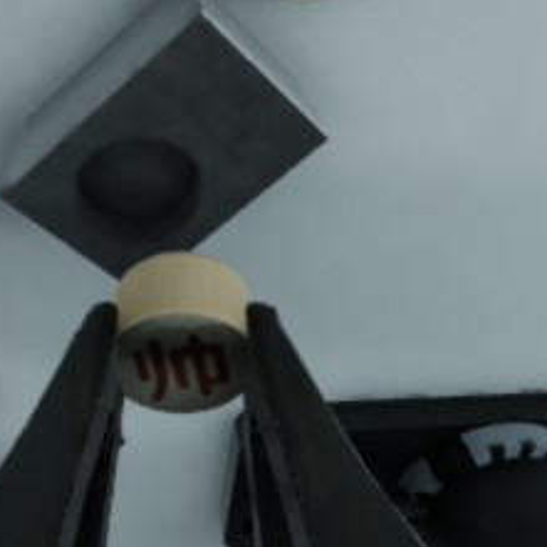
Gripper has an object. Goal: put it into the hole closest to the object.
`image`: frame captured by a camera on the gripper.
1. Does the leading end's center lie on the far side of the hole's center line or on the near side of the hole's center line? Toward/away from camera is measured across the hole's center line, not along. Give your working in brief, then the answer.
Leading end at [181, 298], hole at [137, 192]
Gap along the axis ≈ 23.9 mm
Pushed straight in, it lands at [171, 209]
Its miss has a component of 19.6 px to the far side
Scale that way ≈ 3.62 px/mm
Offset = 19.6 / 3.62 = 5.4 mm
Answer: Far side
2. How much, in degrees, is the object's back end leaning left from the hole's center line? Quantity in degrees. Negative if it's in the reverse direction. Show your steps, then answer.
Leading end at [181, 298]
10 mm back along its center line: [181, 352]
If it were straight, that would be at [187, 350]
The difference has a component of 5.5 px left
At about 6.03 px/mm, that's 5.5 / 6.03 = 0.9 mm
Its back end leans asin(0.9 / 10) = 5° that way, so its leading end points right
Answer: 5
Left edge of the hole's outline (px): [71, 198]
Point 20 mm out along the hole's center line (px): [139, 263]
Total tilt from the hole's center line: 6°
